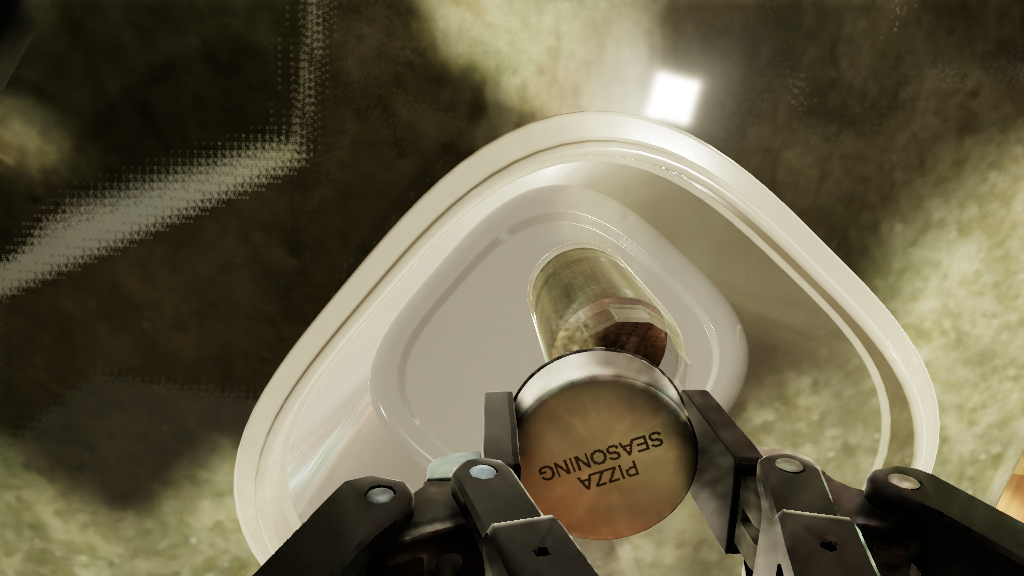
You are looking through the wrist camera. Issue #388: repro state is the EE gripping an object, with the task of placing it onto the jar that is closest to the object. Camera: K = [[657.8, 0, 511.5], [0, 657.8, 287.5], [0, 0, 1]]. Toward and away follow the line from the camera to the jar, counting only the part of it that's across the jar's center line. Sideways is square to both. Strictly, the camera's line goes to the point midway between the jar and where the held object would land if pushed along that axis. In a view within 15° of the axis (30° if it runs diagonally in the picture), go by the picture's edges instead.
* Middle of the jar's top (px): (627, 379)
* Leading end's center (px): (596, 429)
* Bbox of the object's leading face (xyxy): [506, 346, 686, 506]
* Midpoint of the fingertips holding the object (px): (590, 424)
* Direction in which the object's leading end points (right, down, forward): [0.01, -0.31, 0.95]
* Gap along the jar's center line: 22.5 mm
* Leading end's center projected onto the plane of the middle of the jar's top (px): (580, 389)

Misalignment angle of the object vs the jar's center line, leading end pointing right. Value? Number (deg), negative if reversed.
4

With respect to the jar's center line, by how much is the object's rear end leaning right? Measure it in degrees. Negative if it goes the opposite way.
-4

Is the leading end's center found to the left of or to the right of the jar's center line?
Left

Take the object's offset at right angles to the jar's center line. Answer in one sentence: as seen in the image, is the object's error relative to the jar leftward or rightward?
Its error is leftward.
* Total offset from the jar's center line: 13.4 mm
